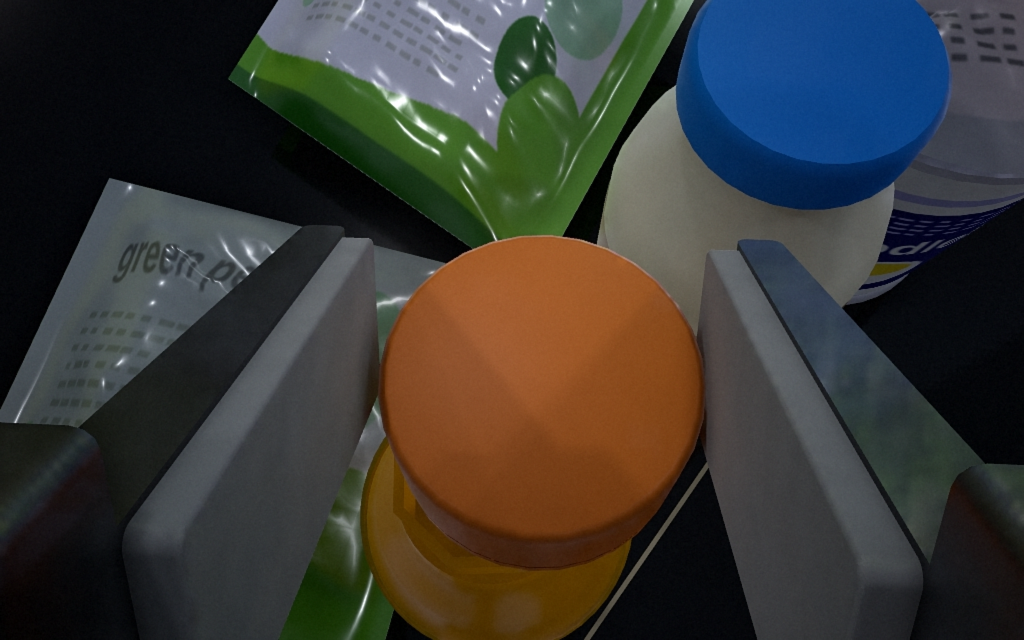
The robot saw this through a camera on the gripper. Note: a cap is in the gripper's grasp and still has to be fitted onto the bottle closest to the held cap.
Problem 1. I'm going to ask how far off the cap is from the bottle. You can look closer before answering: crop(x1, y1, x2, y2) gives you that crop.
crop(310, 110, 840, 640)
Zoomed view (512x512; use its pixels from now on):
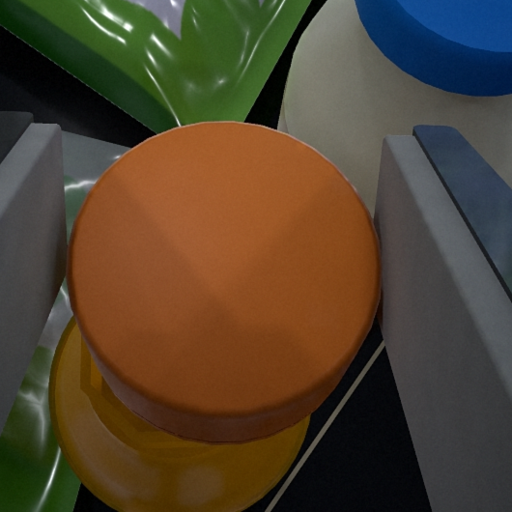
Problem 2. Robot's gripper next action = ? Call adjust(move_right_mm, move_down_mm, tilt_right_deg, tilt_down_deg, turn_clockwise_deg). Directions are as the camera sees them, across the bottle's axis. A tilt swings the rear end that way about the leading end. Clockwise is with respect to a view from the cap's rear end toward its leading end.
adjust(-6.6, 2.0, 0, 4, 0)
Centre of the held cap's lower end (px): [221, 305]
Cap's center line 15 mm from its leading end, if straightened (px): [223, 273]
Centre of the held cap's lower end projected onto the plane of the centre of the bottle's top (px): [219, 333]
